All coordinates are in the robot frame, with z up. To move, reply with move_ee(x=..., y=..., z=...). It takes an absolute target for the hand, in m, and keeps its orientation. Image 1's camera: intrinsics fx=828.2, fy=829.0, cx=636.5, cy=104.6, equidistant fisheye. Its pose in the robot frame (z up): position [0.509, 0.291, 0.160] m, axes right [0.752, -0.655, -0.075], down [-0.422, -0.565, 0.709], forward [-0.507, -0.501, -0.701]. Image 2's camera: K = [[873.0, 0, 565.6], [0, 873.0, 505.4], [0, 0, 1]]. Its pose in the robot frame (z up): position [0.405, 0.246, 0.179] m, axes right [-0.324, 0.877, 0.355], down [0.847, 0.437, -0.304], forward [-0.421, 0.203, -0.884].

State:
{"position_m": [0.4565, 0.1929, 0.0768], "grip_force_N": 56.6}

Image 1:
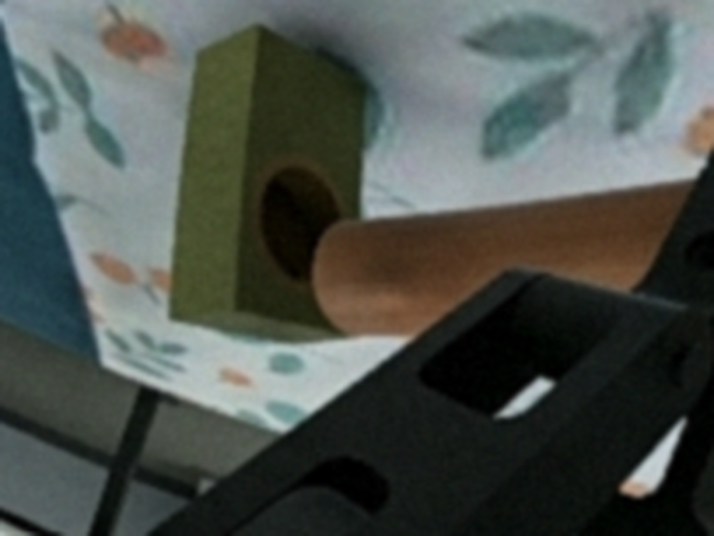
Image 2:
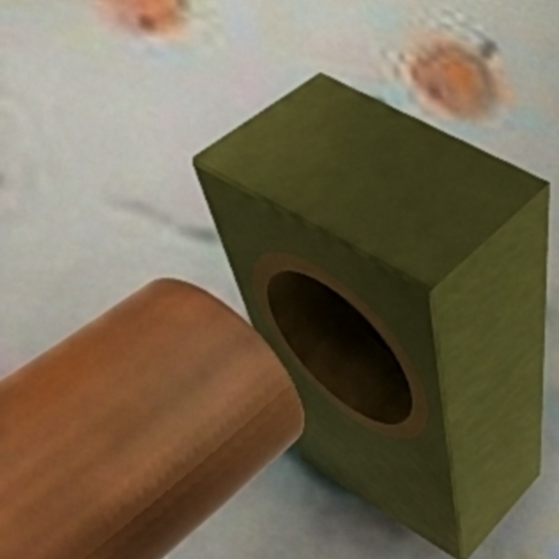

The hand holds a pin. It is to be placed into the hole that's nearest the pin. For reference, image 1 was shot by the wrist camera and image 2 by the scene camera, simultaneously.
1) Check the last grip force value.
56.6 N

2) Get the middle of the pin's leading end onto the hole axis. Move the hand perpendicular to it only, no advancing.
move_ee(x=0.4577, y=0.1969, z=0.0609)
